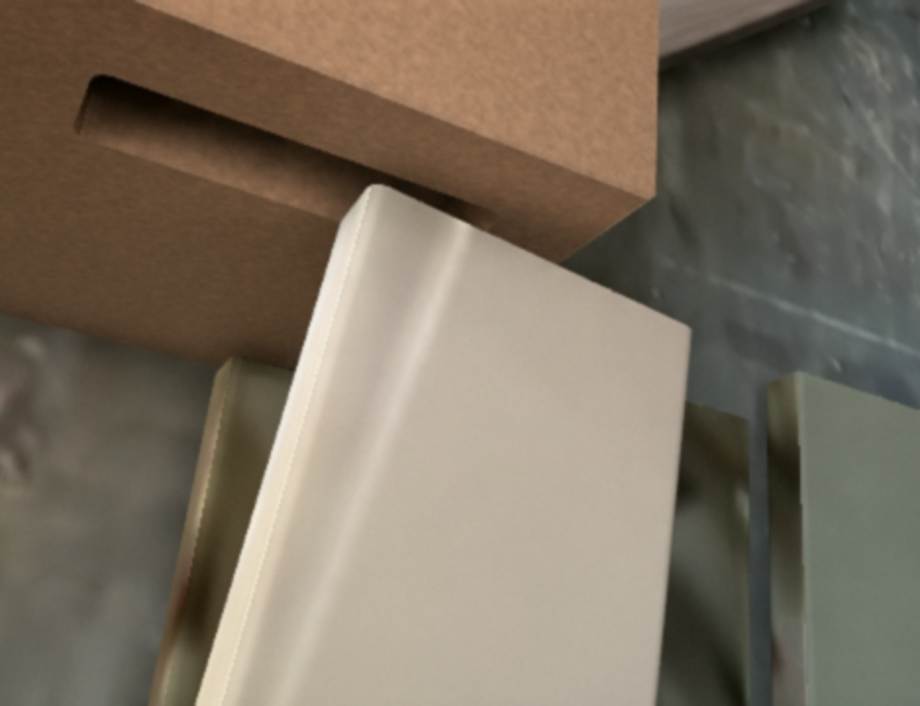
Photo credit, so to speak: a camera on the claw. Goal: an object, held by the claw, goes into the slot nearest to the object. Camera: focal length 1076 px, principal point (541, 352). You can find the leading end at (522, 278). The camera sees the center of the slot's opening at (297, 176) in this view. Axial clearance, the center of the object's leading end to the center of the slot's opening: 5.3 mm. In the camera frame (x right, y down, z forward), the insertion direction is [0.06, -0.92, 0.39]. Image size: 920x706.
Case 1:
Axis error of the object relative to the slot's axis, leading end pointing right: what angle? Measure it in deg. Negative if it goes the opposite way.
6
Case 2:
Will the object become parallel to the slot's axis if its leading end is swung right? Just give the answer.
no
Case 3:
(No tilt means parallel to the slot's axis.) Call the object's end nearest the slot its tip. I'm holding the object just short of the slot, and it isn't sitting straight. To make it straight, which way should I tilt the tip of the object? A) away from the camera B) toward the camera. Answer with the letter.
B
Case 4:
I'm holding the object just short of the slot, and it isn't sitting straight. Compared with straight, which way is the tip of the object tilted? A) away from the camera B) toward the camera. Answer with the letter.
A
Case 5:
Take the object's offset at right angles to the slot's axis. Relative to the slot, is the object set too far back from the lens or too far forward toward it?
Too far back from the lens, 9.0 mm.
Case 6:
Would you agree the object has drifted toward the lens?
No
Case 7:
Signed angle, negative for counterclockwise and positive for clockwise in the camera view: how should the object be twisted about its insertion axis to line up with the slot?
2°
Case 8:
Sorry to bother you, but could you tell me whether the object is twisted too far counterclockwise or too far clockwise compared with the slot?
Counterclockwise
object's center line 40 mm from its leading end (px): (465, 574)
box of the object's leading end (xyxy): [336, 178, 697, 361]
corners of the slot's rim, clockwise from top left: (93, 69), (505, 215), (453, 258), (70, 134)
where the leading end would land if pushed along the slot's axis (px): (525, 243)
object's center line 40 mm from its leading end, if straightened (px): (500, 588)
